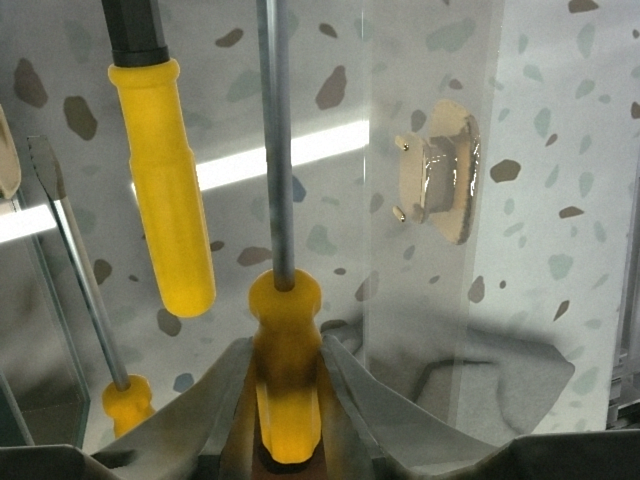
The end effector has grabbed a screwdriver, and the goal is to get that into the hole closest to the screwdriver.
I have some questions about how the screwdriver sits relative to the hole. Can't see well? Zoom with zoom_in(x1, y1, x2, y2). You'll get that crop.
zoom_in(160, 220, 420, 480)
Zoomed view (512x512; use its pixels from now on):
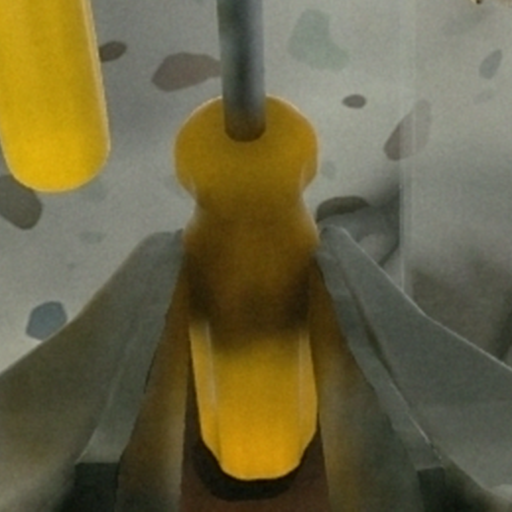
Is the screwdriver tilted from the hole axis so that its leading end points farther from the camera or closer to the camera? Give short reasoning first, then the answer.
Leading end at [259, 433]
50 mm back along its center line: [249, 227]
If it were straight, that would be at [245, 177]
The difference has a component of 45.0 px closer to the camera
At about 4.65 px/mm, that's 45.0 / 4.65 = 9.7 mm
Its tail end leans asin(9.7 / 50) = 11° that way, so its leading end points farther from the camera
Answer: Farther
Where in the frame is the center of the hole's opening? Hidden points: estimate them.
[249, 452]
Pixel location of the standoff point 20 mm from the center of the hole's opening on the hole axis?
[243, 361]
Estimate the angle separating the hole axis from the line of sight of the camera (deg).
40°
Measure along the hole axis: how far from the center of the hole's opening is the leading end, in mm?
4.1 mm
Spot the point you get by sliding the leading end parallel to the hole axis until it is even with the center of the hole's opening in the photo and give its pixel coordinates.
[260, 450]
